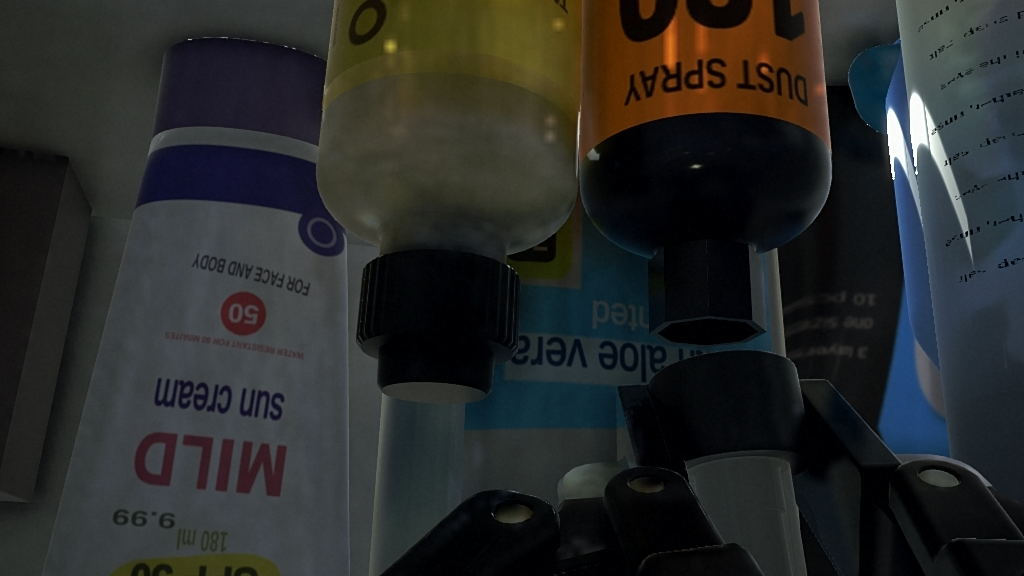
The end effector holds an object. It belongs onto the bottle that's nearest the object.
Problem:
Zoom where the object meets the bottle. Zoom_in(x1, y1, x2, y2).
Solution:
zoom_in(520, 246, 850, 576)
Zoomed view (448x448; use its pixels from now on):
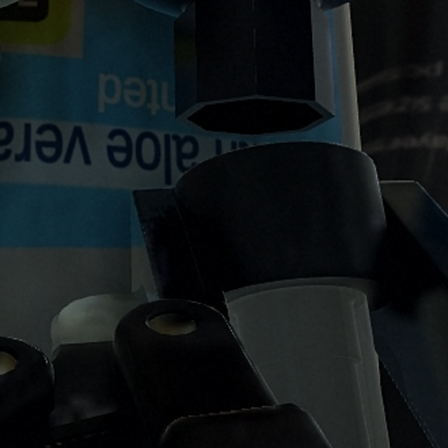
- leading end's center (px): (272, 177)
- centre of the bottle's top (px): (254, 117)
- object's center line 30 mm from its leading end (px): (309, 410)
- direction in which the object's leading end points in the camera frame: [-0.04, -0.89, 0.46]
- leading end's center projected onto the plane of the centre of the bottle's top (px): (270, 117)

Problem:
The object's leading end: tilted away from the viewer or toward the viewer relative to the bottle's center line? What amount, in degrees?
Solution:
away, 8°

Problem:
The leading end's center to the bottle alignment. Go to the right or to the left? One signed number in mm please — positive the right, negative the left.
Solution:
-2.0

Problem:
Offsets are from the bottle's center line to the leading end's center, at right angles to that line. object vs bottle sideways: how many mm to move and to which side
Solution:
2.0 mm, left

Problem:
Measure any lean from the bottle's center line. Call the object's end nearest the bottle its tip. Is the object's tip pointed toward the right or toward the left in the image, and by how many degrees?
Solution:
Toward the left, 6°

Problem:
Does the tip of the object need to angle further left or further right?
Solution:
Further right

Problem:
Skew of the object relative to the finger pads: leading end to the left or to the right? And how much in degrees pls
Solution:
left, 1°
